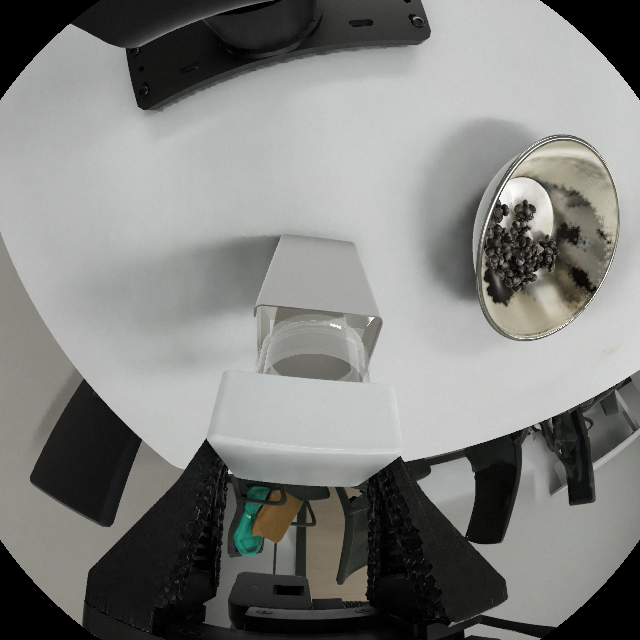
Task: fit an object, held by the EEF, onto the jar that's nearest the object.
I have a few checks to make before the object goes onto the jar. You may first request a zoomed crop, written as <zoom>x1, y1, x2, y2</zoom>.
<zoom>170, 280, 440, 550</zoom>
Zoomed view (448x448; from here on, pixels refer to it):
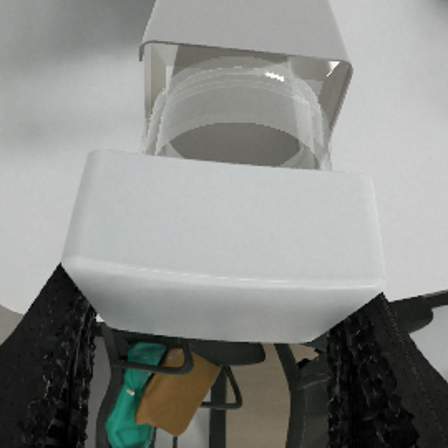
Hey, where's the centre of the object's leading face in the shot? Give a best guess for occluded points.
(221,225)
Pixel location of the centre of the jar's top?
(236,184)
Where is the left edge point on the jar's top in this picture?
(140,179)
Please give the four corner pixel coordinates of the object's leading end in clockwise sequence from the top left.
(83,145), (378,172), (309,268), (118,253)
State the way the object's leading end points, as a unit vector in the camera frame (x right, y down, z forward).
[0.02, -0.71, 0.71]
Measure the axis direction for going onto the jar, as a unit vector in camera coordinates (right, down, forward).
[-0.01, -0.58, 0.81]
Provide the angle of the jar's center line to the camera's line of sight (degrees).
50.9°
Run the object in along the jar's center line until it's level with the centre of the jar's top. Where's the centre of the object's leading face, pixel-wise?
(223,183)
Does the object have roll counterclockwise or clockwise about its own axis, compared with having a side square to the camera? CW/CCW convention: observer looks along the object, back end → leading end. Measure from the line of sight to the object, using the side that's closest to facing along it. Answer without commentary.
clockwise
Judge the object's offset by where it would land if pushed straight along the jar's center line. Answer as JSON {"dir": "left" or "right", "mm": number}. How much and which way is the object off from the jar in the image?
{"dir": "left", "mm": 3.5}
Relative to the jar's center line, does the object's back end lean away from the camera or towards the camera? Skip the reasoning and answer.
away
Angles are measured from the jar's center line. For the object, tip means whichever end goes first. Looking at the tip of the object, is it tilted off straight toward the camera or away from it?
Toward
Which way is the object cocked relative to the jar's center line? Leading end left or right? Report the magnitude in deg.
right, 1.2°
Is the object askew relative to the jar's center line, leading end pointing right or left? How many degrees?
right, 1.2°
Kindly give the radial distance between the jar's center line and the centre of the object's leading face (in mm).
3.5 mm
